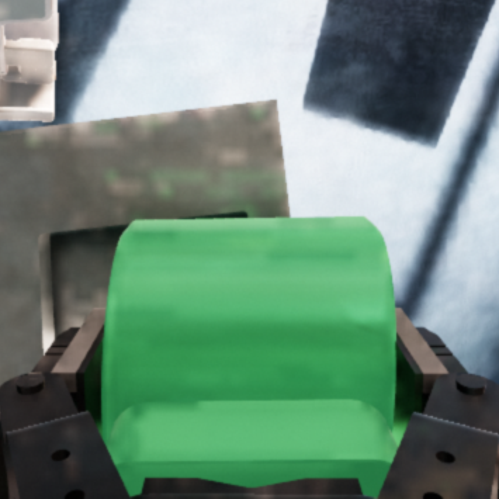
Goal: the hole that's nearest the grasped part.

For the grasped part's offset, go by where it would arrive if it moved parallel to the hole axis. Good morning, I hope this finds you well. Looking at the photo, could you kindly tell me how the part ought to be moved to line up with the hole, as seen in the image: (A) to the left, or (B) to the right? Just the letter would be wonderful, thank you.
A
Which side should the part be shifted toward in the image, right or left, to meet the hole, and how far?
Left, 30.2 mm
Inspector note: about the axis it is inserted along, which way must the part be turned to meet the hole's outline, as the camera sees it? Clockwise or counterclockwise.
counterclockwise
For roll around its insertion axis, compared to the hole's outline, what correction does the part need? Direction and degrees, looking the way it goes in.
Counterclockwise 5°
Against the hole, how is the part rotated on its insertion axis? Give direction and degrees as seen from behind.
Clockwise 5°
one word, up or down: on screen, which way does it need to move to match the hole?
down
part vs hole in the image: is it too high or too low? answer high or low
high
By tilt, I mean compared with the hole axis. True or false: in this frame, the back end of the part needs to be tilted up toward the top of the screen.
True
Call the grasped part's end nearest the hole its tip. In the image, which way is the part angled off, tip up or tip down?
Tip up
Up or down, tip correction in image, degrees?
Down 9°
